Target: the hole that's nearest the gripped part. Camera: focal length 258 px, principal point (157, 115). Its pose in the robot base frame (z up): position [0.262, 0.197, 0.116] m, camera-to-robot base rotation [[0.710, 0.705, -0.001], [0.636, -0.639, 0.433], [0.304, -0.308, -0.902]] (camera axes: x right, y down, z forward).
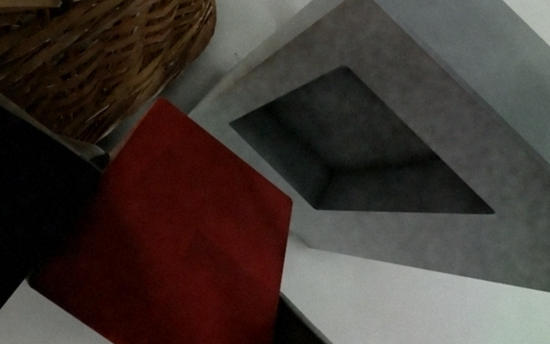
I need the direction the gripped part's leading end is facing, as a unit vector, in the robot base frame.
[-0.14, 0.97, -0.22]
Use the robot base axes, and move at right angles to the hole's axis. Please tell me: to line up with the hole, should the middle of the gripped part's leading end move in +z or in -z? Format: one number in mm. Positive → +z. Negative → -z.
23
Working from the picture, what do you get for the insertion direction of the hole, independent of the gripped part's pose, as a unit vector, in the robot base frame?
[0.00, 1.00, 0.00]
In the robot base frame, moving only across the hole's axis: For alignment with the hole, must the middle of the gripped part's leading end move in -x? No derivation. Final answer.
No
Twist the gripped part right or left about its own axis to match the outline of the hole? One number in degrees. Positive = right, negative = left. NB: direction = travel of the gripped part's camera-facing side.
-0.8
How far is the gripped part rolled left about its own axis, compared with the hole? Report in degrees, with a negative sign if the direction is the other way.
-0.8
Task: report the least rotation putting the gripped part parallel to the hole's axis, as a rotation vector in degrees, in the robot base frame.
[13, 0, -8]
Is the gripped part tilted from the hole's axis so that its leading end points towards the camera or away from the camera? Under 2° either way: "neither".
Away
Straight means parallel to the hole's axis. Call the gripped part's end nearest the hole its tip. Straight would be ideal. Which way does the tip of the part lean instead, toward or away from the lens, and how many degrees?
Away from the lens, 8.1°
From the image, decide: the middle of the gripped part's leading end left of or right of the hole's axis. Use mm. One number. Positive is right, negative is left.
-34
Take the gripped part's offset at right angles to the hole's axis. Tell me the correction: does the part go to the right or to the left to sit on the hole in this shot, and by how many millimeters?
To the right, 34 millimeters
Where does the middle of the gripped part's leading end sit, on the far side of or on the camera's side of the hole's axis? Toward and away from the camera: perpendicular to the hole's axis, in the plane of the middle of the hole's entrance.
Far side
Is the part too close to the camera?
No.
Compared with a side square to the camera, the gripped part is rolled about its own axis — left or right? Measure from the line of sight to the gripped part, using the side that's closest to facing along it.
Right
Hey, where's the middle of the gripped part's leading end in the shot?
(185, 171)
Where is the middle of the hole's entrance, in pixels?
(325, 156)
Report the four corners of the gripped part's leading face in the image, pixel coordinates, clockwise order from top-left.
(161, 93), (295, 199), (200, 220), (110, 152)
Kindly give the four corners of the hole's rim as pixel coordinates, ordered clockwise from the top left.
(227, 123), (344, 63), (498, 214), (315, 210)
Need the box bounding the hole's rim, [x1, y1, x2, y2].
[227, 63, 498, 214]
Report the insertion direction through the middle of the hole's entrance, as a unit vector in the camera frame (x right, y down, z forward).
[0.64, -0.64, 0.43]
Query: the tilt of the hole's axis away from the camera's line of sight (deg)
51.8
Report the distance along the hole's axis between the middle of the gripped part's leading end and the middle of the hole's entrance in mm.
29 mm
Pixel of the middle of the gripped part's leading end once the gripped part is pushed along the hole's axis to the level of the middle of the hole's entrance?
(227, 119)
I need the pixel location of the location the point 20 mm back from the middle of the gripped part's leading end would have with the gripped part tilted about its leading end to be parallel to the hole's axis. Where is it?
(149, 217)
